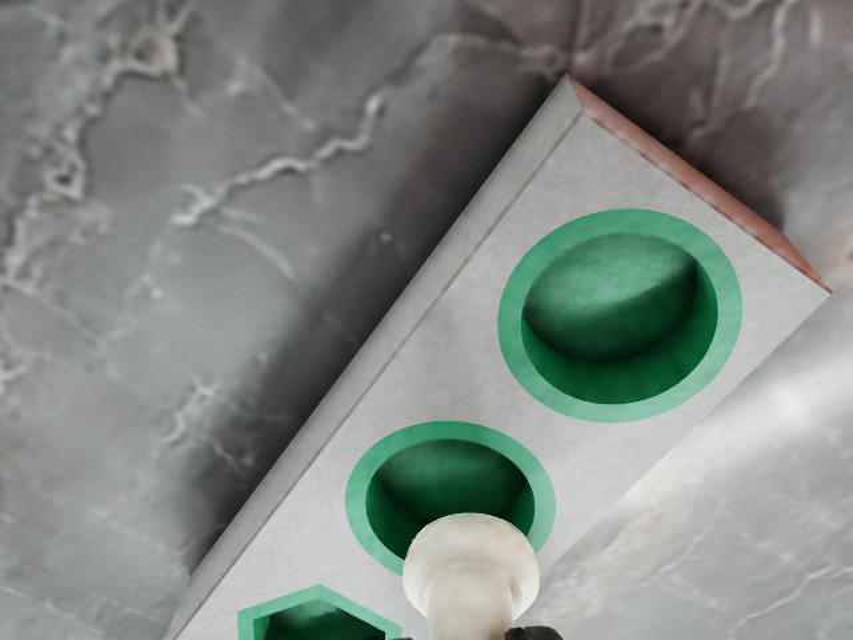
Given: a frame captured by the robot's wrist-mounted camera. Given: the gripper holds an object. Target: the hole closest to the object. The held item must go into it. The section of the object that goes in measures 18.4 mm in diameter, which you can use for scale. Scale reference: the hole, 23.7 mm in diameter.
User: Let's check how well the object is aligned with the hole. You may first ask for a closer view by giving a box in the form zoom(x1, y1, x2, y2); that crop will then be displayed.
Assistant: zoom(270, 240, 670, 640)
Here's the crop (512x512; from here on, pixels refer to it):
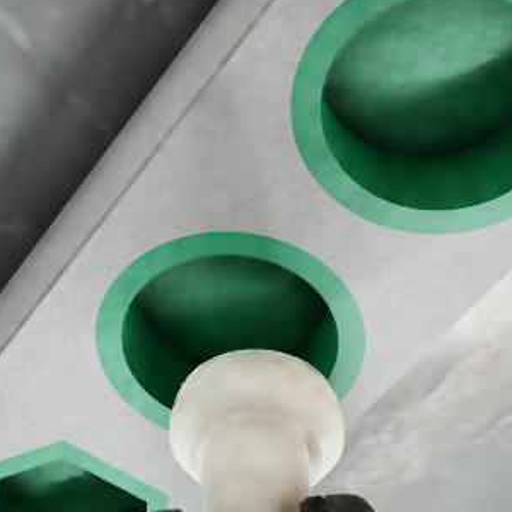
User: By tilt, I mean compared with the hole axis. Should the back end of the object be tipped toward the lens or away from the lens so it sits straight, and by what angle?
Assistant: Toward the lens, 4°
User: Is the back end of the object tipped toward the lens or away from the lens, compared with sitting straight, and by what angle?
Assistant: Away from the lens, 4°
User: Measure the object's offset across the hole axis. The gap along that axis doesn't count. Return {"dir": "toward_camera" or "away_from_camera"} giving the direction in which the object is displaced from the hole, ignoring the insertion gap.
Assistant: {"dir": "away_from_camera"}
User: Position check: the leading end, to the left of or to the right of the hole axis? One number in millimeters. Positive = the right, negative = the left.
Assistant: 3
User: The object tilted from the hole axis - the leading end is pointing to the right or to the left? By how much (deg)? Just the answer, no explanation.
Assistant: 1 degree left
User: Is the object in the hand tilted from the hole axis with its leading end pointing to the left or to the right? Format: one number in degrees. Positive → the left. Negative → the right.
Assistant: 1
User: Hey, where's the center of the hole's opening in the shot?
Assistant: (229, 343)
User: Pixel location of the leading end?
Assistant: (256, 404)
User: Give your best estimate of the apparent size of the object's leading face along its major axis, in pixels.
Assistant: 163
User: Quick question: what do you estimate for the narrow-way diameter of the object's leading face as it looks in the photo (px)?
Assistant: 115
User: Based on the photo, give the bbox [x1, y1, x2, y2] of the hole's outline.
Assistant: [121, 254, 338, 425]
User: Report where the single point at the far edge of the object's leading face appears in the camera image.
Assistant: (254, 459)
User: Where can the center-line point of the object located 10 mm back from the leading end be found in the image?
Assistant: (256, 479)
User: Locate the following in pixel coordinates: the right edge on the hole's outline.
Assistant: (338, 348)
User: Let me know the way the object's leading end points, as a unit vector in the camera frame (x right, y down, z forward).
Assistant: [0.04, -0.52, 0.85]
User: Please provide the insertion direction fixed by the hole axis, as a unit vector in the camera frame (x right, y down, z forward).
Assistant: [0.06, -0.46, 0.89]
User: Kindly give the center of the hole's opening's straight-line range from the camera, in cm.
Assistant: 12.0 cm
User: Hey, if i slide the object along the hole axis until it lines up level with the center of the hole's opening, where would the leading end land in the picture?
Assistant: (256, 384)
